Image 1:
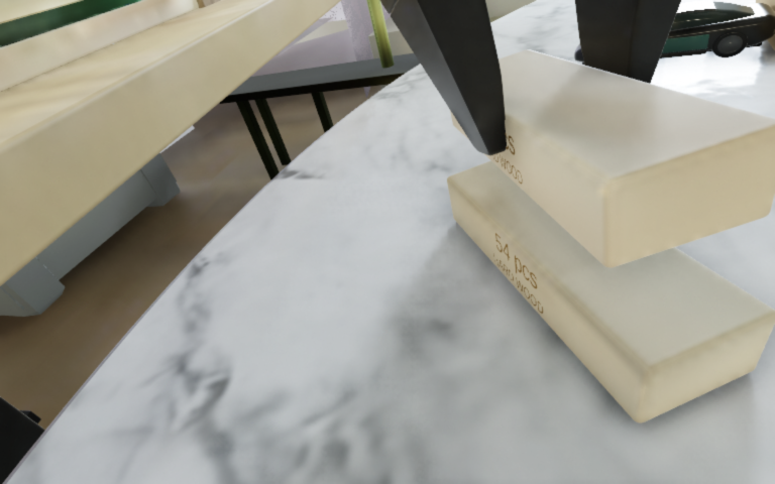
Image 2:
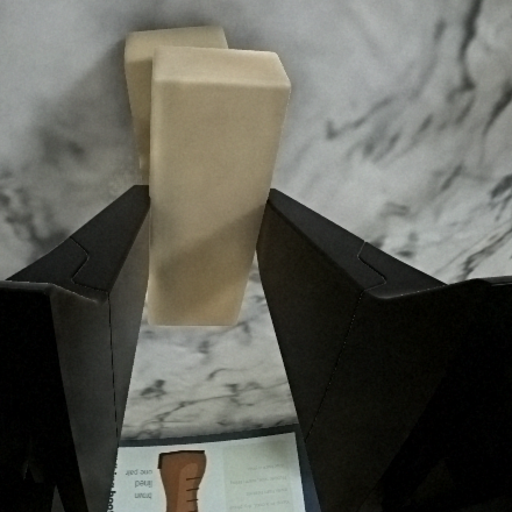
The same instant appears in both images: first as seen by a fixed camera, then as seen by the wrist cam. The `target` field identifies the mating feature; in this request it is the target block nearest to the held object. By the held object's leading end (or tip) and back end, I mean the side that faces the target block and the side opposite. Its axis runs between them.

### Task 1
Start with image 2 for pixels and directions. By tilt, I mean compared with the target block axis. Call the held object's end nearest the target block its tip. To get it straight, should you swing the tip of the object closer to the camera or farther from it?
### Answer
closer
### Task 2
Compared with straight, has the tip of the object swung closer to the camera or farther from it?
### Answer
farther
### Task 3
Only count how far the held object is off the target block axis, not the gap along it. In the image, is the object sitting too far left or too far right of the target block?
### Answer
Right
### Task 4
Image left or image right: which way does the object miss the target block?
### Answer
Image right
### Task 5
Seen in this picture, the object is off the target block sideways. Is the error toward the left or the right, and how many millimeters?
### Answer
Toward the right, 3.5 mm
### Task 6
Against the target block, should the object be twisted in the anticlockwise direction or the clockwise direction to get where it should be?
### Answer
anticlockwise
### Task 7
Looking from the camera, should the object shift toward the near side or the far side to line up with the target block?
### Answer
Far side
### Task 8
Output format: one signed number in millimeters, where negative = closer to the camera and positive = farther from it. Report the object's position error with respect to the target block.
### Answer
-6.6
